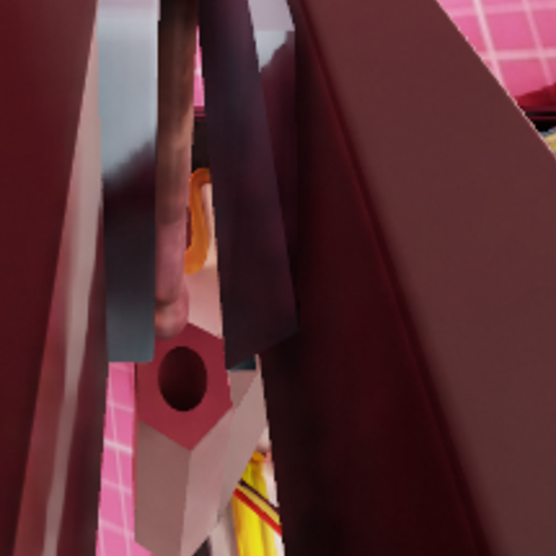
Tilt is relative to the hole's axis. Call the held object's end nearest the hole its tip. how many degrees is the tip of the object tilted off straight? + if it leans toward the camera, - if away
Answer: +4°
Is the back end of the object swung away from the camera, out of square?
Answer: Yes
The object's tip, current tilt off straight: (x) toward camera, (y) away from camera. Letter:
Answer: x
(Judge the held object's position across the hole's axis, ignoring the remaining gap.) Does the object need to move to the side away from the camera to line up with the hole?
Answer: Yes
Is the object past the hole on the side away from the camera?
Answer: No
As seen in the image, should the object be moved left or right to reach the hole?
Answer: Right
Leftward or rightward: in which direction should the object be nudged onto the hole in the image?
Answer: Rightward
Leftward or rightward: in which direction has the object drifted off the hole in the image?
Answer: Leftward
